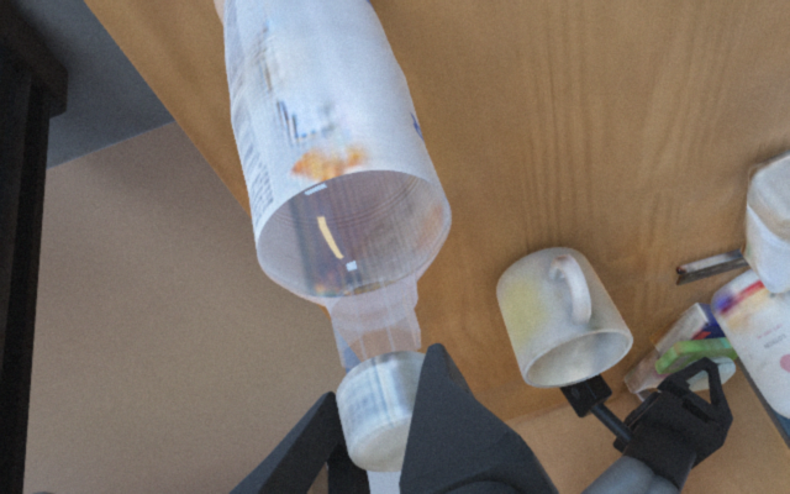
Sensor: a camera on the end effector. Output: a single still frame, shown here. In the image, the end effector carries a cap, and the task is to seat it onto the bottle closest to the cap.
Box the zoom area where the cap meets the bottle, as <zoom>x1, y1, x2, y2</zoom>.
<zoom>260, 260, 480, 480</zoom>
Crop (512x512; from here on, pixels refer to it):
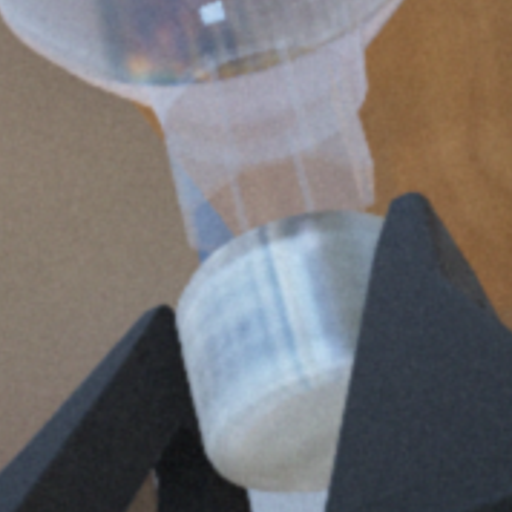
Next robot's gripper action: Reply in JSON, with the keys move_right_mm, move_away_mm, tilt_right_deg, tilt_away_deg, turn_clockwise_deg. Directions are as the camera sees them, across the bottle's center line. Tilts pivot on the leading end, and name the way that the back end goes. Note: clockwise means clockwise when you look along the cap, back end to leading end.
{"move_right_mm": -0.2, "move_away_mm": -1.6, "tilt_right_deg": 0, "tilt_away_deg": 7, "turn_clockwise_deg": 0}
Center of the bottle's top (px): x=280, y=207
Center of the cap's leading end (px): x=300, y=279
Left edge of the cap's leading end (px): x=184, y=311
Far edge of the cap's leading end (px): x=316, y=338
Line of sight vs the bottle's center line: 62 deg
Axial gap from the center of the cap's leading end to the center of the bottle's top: 8.7 mm
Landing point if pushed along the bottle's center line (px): x=283, y=212
